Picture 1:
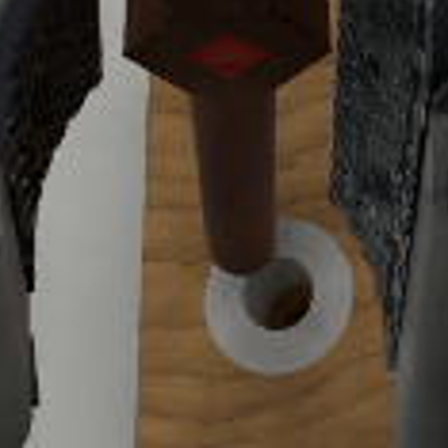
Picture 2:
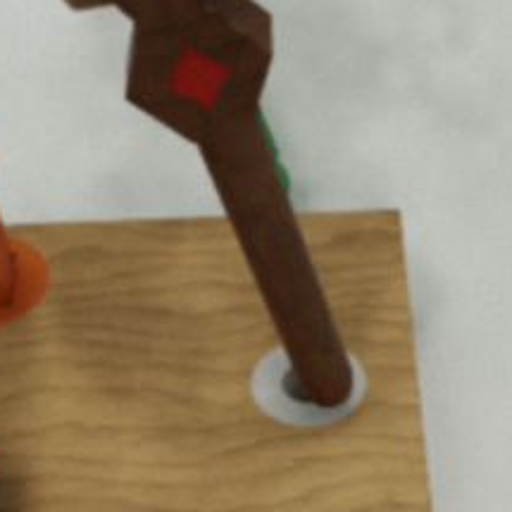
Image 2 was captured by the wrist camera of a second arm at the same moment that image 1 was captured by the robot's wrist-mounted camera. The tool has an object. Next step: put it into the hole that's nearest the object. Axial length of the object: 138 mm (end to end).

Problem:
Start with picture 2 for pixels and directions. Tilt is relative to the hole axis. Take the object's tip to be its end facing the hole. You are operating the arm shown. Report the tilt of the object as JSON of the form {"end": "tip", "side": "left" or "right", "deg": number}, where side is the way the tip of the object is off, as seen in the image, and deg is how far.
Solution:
{"end": "tip", "side": "right", "deg": 15}
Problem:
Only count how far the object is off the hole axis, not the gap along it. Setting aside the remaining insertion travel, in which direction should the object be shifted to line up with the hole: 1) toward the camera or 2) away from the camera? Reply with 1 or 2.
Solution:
2
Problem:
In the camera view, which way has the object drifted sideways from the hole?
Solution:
To the right
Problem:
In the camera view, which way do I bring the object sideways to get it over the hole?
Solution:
To the left
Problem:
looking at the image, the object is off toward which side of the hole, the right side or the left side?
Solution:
the right side
